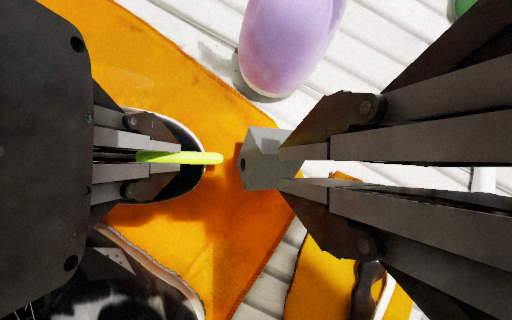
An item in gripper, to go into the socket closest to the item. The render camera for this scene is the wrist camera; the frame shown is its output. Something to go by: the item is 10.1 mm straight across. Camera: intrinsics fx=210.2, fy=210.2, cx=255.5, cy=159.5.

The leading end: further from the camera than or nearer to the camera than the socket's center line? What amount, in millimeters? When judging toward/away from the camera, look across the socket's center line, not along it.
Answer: Can't tell exactly from this view: somewhere between 12.0 mm nearer and 1.0 mm nearer. A closer look or another angle would help.
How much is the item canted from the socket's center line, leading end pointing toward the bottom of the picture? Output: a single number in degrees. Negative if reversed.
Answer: 1
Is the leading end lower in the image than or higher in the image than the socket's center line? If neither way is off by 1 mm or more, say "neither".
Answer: Higher
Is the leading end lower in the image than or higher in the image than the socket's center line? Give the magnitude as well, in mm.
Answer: 5.2 mm higher
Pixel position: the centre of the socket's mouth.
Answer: (242, 164)
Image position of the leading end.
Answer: (222, 158)
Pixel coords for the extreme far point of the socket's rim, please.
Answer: (240, 164)
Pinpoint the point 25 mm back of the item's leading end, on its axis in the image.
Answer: (192, 157)
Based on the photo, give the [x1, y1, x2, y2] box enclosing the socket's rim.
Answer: [240, 158, 245, 171]
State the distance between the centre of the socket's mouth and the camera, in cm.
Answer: 19.2 cm
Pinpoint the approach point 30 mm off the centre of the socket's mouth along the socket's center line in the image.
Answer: (210, 164)
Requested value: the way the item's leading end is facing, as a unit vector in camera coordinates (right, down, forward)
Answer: [0.90, 0.03, 0.44]
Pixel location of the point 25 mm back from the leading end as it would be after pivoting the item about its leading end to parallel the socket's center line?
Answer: (192, 158)
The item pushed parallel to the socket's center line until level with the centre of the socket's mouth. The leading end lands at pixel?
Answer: (244, 159)
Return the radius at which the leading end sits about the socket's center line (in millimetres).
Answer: 6.7
